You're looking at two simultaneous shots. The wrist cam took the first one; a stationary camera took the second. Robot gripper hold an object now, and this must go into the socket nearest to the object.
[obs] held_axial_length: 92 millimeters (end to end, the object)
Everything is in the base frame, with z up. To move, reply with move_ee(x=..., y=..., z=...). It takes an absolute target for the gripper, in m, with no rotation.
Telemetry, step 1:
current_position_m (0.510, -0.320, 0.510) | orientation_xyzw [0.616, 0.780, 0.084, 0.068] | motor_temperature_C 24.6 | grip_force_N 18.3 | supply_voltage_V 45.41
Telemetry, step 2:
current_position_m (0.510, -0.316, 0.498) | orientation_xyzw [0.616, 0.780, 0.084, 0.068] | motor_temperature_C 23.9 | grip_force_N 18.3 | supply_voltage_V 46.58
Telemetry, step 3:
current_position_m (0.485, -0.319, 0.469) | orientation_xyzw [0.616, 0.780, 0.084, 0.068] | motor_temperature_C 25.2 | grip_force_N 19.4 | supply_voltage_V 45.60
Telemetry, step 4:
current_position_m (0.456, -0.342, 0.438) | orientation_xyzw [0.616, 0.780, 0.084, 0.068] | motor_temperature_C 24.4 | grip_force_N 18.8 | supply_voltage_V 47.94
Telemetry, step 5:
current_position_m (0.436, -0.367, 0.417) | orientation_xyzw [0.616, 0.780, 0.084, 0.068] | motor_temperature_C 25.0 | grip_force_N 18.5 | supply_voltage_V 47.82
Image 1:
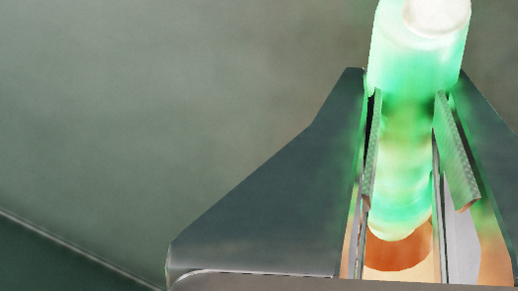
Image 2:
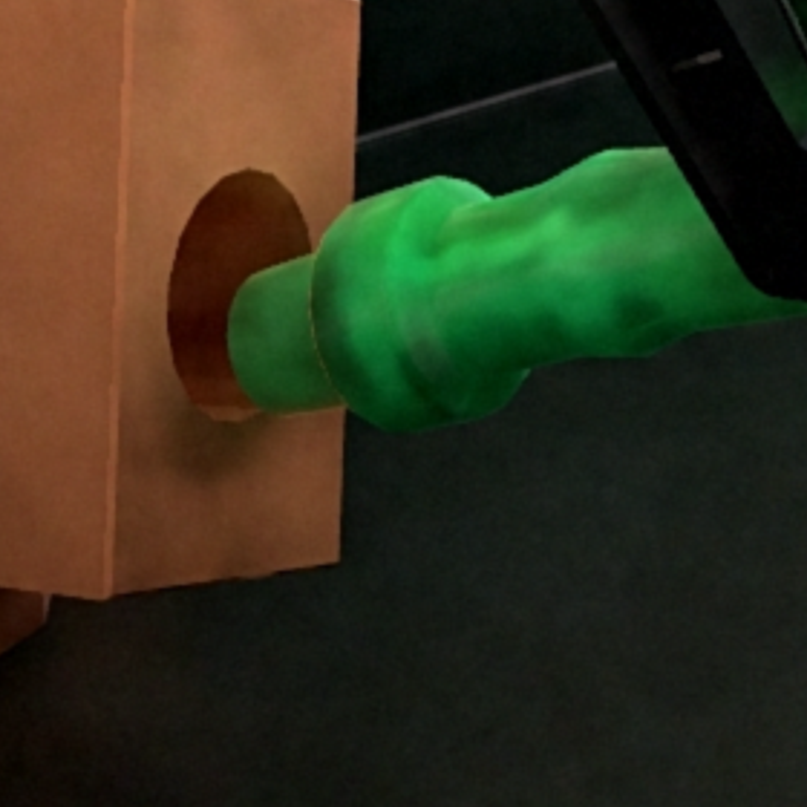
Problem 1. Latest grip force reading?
18.5 N
